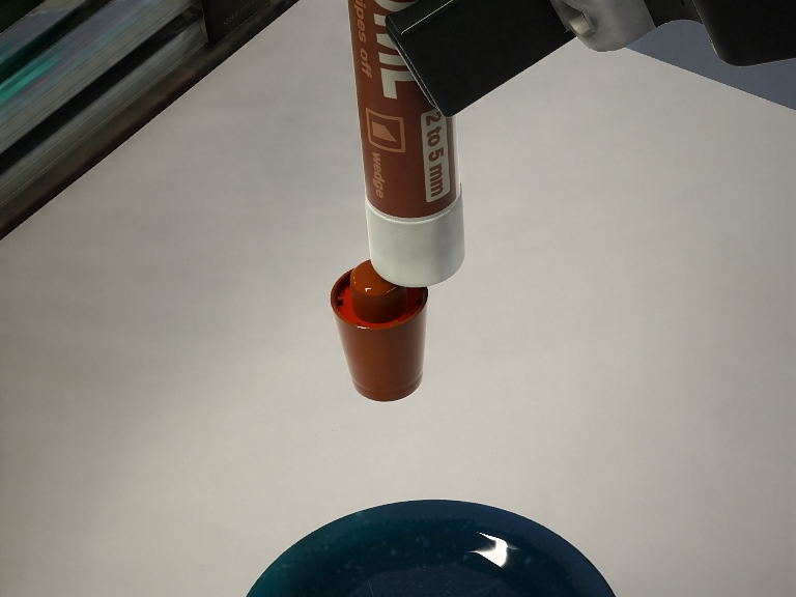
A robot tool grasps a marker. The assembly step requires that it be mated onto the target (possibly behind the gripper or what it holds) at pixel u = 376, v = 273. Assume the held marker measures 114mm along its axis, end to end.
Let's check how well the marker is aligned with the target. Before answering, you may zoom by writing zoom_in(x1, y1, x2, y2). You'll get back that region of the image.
zoom_in(340, 90, 590, 340)
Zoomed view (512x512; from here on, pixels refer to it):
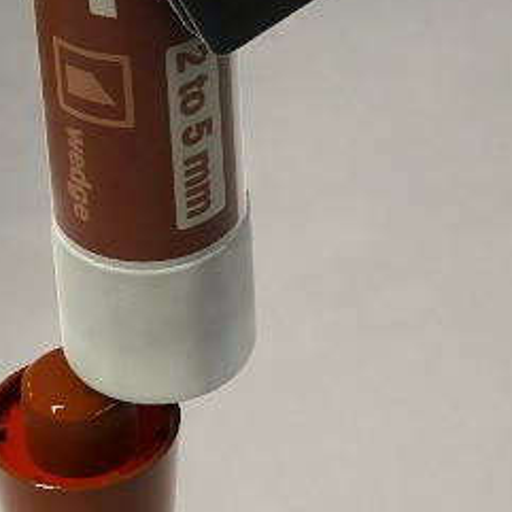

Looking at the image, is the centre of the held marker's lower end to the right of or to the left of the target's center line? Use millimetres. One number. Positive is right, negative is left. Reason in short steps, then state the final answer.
Bottom at [159, 338], target at [75, 375]
Gap along the axis ≈ 1.4 mm
Pushed straight on, it lands at [160, 349]
Its miss has a component of 87.3 px right
Scale that way ≈ 10.76 px/mm
Offset = 87.3 / 10.76 = 8.1 mm
Answer: 8.1

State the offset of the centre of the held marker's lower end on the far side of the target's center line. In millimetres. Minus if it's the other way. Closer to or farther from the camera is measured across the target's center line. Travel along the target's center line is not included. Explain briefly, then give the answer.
Bottom at [159, 338], target at [75, 375]
Gap along the axis ≈ 1.4 mm
Pushed straight on, it lands at [160, 349]
Its miss has a component of 17.7 px to the far side
Scale that way ≈ 7.27 px/mm
Offset = 17.7 / 7.27 = 2.4 mm
Answer: 2.4
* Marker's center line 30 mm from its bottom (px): [141, 88]
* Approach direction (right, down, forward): [0.07, 0.72, 0.69]
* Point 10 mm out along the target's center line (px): [66, 295]
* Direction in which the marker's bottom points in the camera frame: [0.06, 0.72, 0.70]
